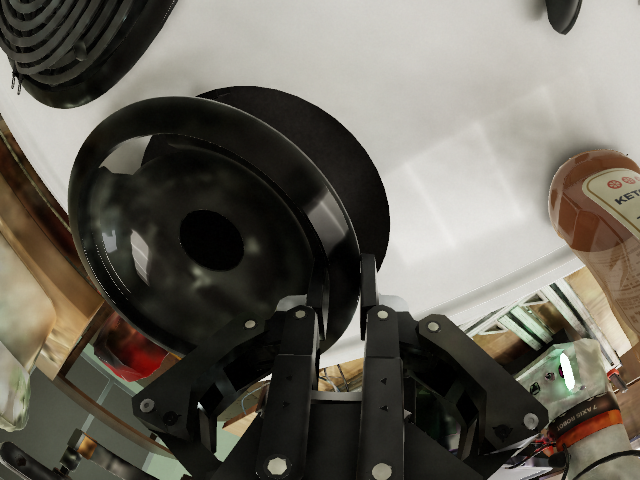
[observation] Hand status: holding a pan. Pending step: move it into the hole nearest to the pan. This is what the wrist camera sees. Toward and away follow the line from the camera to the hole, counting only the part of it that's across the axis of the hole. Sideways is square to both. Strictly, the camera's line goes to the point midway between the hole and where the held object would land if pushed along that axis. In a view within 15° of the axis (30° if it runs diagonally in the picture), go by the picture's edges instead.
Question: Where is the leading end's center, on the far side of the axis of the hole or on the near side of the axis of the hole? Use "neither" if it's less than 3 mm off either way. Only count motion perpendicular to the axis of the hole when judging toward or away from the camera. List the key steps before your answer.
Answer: Leading end at x=211, y=240, hole at x=249, y=226
Gap along the axis ≈ 11.4 mm
Pushed straight in, it lands at x=218, y=231
Its miss has a component of 23.1 px to the far side
Scale that way ≈ 1.12 px/mm
Offset = 23.1 / 1.12 = 20.6 mm
Final answer: Far side

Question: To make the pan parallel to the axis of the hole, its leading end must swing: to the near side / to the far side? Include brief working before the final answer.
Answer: Leading end at x=211, y=240
30 mm back along its center line: x=191, y=268
If it were straight, that would be at x=189, y=269
The difference has a component of 2.2 px to the near side
At about 1.03 px/mm, that's 2.2 / 1.03 = 2.1 mm
Its tail end leans asin(2.1 / 30) = 4° that way, so its leading end points to the far side
Final answer: Near side

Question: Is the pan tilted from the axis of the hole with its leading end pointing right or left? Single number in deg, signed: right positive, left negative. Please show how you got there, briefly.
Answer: Leading end at x=211, y=240
30 mm back along its center line: x=191, y=268
If it were straight, that would be at x=189, y=269
The difference has a component of 1.3 px right
At about 1.68 px/mm, that's 1.3 / 1.68 = 0.8 mm
Its tail end leans asin(0.8 / 30) = 2° that way, so its leading end points left
Final answer: -2
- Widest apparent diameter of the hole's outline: 263 px
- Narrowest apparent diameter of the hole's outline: 217 px
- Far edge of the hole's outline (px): x=200, y=290
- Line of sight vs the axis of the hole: 39 degrees
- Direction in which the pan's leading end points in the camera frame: [0.10, -0.53, 0.84]
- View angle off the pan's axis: 42 degrees
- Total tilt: 4 degrees
